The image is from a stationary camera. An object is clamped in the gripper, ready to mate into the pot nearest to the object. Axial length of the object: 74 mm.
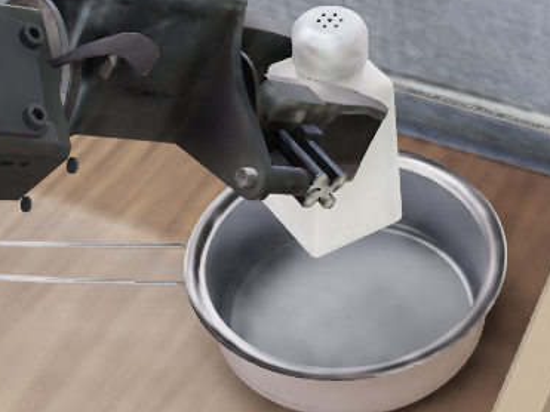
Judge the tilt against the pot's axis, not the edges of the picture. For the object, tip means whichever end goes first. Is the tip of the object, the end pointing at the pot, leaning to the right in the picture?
No
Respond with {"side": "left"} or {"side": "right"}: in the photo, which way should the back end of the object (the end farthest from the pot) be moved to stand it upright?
{"side": "left"}
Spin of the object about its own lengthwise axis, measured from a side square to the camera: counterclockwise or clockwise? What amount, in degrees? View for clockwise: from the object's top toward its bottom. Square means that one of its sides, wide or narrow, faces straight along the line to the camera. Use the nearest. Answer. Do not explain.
counterclockwise, 32.5°
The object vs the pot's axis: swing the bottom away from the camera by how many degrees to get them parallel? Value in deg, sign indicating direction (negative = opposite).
1.1
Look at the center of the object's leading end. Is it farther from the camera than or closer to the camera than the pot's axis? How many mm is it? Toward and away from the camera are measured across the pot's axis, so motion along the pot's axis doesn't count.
farther, 15.5 mm
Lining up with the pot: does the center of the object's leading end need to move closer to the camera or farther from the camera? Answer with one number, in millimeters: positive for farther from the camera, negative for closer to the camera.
-15.5
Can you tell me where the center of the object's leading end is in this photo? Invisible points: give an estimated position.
(330, 210)
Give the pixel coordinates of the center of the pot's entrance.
(344, 251)
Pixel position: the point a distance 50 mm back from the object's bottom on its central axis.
(330, 86)
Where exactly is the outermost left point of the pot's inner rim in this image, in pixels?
(195, 266)
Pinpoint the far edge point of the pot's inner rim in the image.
(335, 152)
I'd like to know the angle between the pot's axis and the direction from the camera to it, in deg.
44.0°
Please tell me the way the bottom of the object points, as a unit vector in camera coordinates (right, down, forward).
[-0.01, 0.76, 0.65]
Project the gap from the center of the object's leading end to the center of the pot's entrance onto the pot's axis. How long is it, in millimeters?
3.7 mm
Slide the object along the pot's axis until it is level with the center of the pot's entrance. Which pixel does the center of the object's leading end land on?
(331, 218)
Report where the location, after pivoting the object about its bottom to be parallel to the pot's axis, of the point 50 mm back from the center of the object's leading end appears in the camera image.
(318, 89)
